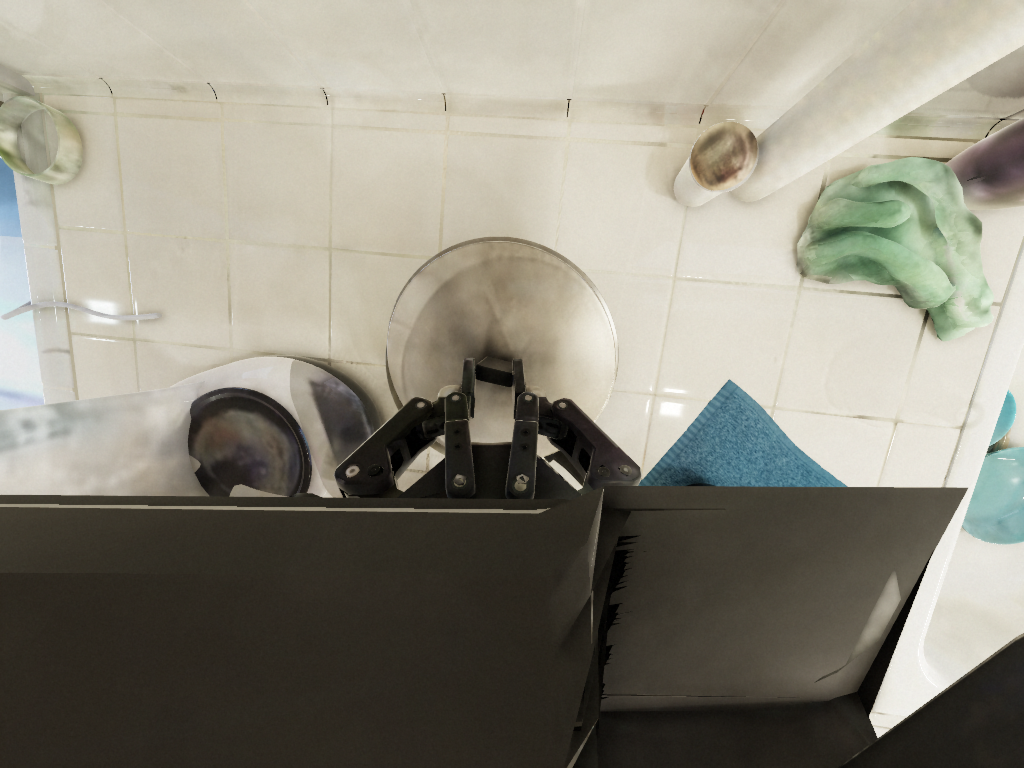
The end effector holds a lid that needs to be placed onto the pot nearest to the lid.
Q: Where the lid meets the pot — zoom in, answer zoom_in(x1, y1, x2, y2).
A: zoom_in(280, 190, 660, 570)
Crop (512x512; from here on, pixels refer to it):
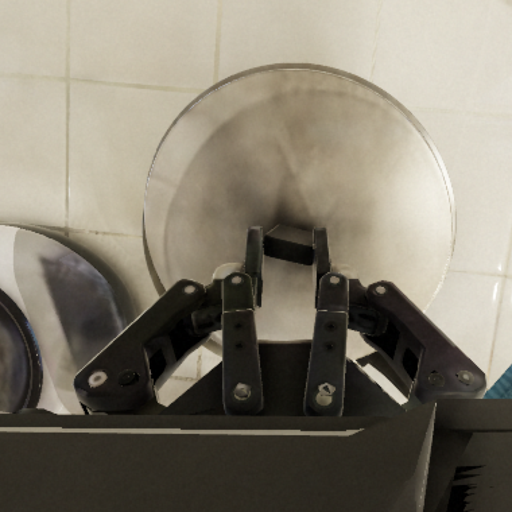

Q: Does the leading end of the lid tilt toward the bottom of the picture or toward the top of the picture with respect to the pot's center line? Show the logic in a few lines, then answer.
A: Leading end at [297, 231]
30 mm back along its center line: [290, 246]
If it were straight, that would be at [289, 236]
The difference has a component of 10.3 px toward the bottom of the picture
At about 1.99 px/mm, that's 10.3 / 1.99 = 5.2 mm
Its rear end leans asin(5.2 / 30) = 10° that way, so its leading end points toward the top of the picture
Answer: Up

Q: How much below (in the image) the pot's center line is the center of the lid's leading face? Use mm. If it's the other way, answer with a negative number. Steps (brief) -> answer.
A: Leading end at [297, 231], pot at [277, 237]
Gap along the axis ≈ 17.7 mm
Pushed straight on, it lands at [300, 229]
Its miss has a component of 8.5 px toward the top of the picture
Scale that way ≈ 1.64 px/mm
Offset = 8.5 / 1.64 = 5.2 mm
Answer: -5.2

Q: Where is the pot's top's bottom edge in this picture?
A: [279, 372]

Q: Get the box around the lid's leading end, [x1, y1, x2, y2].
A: [144, 63, 455, 366]

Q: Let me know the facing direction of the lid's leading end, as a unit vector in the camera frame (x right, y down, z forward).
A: [0.07, -0.32, 0.95]

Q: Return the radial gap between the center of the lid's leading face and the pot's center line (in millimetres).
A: 15.0 mm
